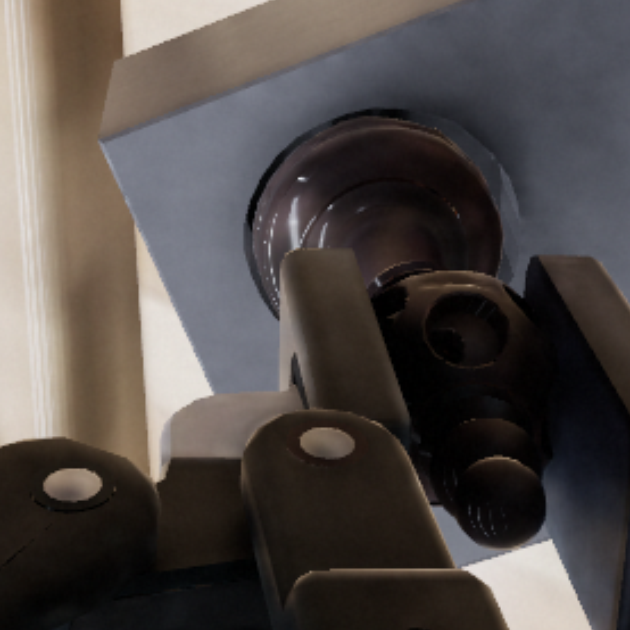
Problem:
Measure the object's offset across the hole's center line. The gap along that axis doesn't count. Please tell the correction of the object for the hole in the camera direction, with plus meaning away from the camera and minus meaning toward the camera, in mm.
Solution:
+3.3 mm
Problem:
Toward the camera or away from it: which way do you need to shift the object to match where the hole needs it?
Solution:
Away
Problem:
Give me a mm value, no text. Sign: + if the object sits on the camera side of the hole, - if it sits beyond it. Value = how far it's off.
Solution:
3.3
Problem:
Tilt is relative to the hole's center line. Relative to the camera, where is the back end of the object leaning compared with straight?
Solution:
Toward the camera
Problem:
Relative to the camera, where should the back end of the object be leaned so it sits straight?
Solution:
Away from the camera
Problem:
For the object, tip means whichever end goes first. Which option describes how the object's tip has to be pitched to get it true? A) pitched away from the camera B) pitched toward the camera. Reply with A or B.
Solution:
B
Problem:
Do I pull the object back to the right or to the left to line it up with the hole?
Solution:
right
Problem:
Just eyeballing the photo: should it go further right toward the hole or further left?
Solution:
It should go further right.
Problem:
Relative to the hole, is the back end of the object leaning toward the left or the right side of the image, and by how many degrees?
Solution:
Toward the right side, 6 degrees
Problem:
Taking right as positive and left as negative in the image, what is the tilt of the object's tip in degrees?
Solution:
-6°
